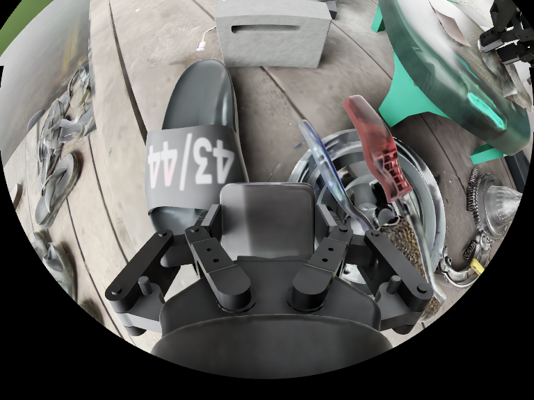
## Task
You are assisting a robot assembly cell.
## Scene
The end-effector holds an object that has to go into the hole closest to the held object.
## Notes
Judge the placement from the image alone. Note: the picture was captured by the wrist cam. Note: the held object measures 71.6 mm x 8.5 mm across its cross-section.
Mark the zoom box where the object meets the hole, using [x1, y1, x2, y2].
[120, 0, 450, 330]
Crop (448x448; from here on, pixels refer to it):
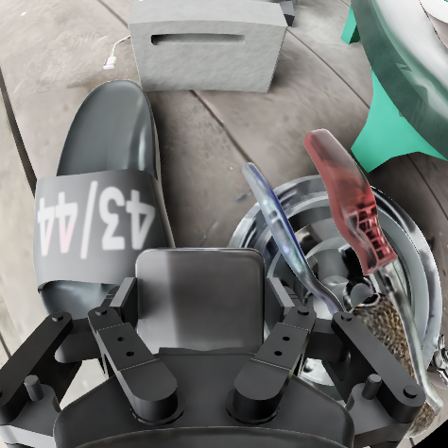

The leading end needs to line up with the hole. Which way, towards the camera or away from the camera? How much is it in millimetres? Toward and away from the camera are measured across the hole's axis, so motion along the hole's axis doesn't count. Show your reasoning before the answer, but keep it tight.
Leading end at (199, 247), hole at (198, 38)
Gap along the axis ≈ 171.6 mm
Pushed straight in, it lands at (198, 45)
Its miss has a component of 6.3 px away from the camera
Scale that way ≈ 0.91 px/mm
Offset = 6.3 / 0.91 = 6.9 mm
Final answer: 6.9 mm towards

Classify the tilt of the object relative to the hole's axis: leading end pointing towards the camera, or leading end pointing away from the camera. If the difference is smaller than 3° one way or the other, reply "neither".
towards

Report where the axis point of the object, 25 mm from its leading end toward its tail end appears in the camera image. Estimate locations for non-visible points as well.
(200, 293)

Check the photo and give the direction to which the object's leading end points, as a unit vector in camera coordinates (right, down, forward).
[0.00, -1.00, 0.00]

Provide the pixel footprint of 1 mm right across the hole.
1.3
